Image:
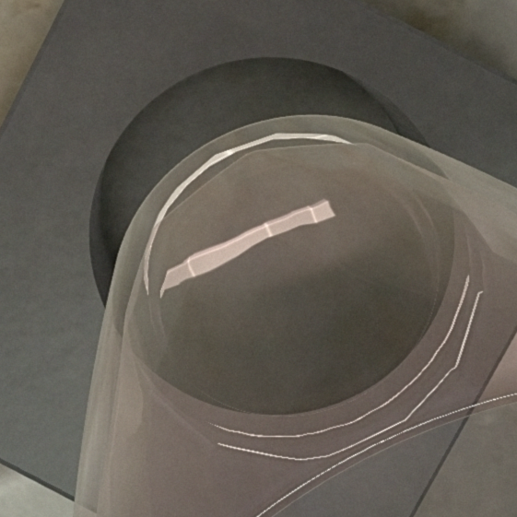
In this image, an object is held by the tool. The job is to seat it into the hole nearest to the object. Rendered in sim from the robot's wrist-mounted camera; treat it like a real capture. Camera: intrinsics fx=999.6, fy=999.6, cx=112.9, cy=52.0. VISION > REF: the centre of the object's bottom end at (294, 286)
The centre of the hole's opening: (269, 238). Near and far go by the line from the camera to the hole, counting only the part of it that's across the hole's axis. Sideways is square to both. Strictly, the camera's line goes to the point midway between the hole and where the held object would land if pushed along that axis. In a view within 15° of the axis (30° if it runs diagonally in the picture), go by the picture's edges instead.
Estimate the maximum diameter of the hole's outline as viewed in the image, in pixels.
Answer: 365
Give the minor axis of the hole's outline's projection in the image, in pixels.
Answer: 355
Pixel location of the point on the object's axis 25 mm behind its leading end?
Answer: (338, 370)
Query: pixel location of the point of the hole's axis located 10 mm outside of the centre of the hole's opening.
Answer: (275, 251)
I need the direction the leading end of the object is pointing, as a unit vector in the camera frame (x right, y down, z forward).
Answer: [-0.07, -0.25, 0.97]
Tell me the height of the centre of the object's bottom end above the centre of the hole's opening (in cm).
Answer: 3.61
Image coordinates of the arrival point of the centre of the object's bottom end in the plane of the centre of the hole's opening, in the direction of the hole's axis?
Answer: (272, 233)
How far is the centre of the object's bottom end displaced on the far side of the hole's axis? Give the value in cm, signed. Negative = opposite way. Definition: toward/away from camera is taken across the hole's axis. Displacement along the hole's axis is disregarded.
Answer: -0.06
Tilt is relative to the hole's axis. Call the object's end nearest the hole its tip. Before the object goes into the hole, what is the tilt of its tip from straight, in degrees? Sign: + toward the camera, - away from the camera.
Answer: +13°
